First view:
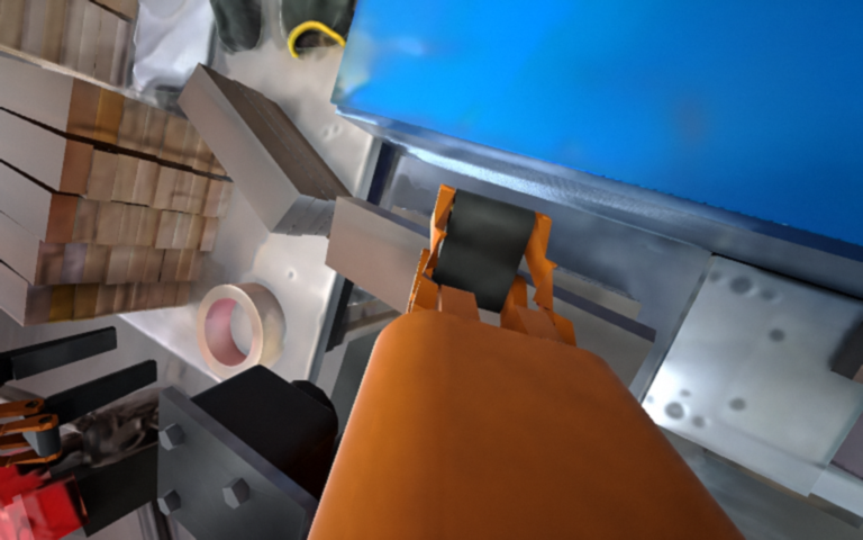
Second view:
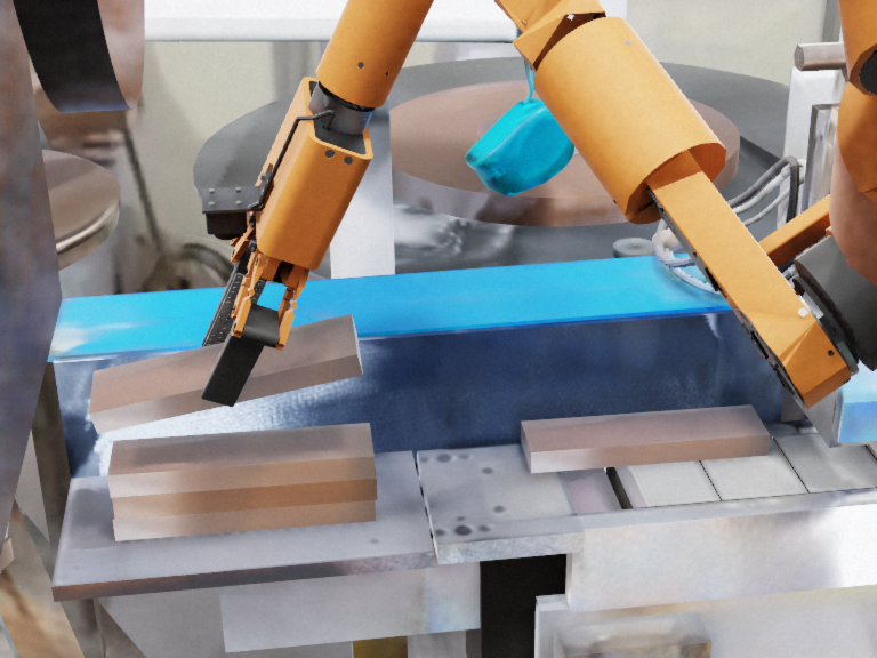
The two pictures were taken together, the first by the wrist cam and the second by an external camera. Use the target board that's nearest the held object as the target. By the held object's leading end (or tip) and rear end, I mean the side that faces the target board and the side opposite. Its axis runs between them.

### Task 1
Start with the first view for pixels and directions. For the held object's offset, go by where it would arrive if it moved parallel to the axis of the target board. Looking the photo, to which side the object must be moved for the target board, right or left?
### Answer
Right
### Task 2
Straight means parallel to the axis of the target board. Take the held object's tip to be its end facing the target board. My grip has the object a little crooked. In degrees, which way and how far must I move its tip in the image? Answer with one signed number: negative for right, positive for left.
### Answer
13°
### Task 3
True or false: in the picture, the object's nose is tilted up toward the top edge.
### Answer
True
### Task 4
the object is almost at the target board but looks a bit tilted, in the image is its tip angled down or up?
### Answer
its tip is angled up.
